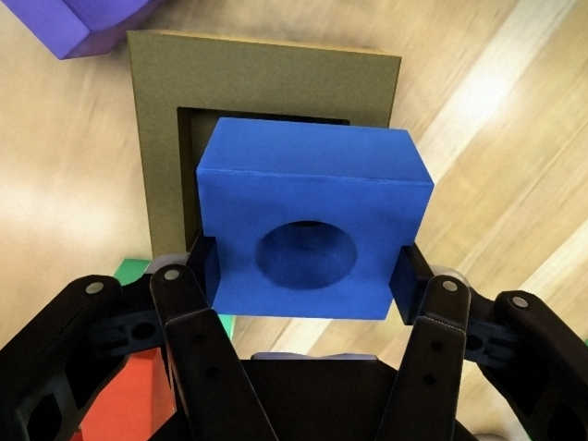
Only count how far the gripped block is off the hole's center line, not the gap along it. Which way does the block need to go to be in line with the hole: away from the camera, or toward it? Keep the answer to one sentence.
It needs to go away from the camera.
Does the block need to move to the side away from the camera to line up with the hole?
Yes
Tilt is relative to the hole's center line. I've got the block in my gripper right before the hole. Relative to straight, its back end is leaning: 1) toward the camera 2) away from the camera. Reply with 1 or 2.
2
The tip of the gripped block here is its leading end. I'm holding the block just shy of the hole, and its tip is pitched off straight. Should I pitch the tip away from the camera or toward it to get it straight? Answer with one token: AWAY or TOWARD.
AWAY
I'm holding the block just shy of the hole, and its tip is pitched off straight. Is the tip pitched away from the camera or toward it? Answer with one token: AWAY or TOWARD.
TOWARD
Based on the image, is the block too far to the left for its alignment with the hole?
No
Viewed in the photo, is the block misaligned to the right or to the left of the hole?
Right
